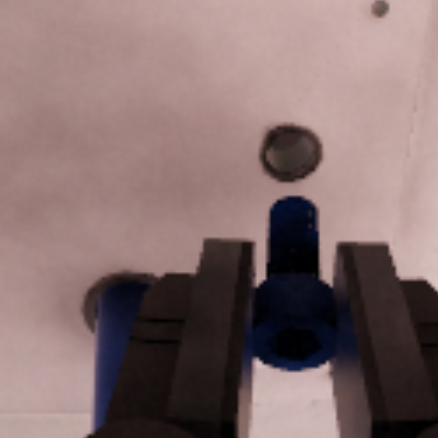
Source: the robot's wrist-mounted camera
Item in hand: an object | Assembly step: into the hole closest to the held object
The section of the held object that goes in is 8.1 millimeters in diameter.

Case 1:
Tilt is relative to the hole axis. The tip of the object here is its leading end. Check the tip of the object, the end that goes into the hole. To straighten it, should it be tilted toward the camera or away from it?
Away from it

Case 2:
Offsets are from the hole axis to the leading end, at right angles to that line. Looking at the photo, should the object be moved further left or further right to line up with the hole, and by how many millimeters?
Further right, 2.9 mm

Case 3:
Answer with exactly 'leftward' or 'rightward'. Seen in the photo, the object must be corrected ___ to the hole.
rightward

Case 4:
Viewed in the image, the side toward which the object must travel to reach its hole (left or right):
Right

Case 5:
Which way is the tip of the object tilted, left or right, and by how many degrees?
Right, 12 degrees

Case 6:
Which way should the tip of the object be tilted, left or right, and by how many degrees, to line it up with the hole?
Left, 12 degrees

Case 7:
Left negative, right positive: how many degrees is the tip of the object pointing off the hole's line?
12°
